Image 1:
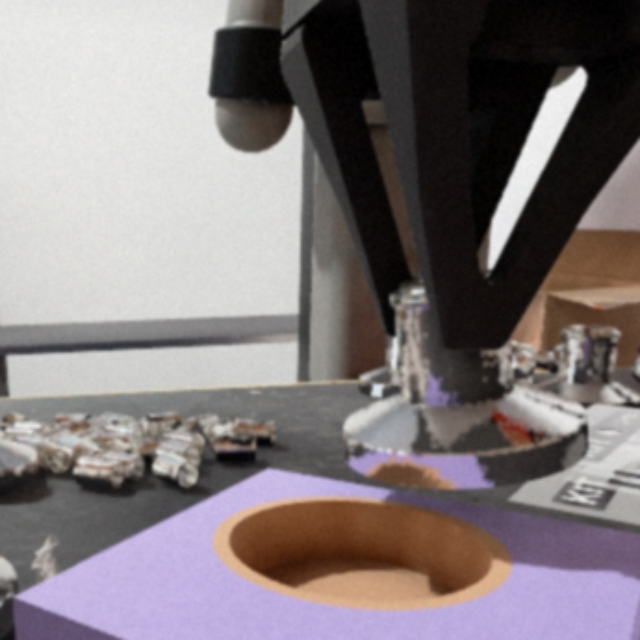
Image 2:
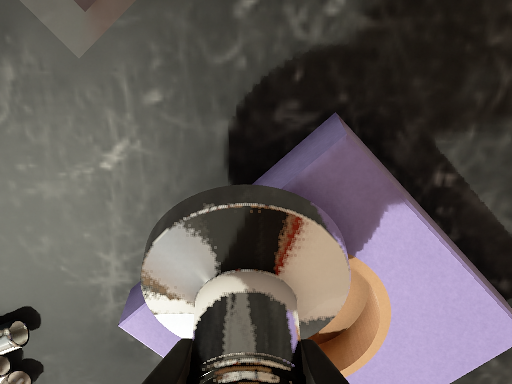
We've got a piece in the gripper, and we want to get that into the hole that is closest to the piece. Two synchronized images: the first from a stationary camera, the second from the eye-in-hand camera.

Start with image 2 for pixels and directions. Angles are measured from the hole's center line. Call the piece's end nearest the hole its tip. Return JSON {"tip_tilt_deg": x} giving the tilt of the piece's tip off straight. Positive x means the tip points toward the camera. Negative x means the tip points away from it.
{"tip_tilt_deg": 9}

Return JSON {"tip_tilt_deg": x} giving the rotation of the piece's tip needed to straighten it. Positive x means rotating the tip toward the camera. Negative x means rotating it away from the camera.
{"tip_tilt_deg": -9}

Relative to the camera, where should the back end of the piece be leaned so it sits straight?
Toward the camera

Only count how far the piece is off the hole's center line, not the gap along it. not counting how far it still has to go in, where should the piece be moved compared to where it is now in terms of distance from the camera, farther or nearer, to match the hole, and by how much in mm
farther, 36.0 mm

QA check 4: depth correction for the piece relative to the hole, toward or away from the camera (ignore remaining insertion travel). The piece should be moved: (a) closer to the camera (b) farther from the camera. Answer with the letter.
b

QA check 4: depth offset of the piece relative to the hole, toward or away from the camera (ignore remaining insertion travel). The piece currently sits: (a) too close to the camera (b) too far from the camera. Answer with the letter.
a

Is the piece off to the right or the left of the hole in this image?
The left

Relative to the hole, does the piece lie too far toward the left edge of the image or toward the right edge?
It lies too far toward the left edge.
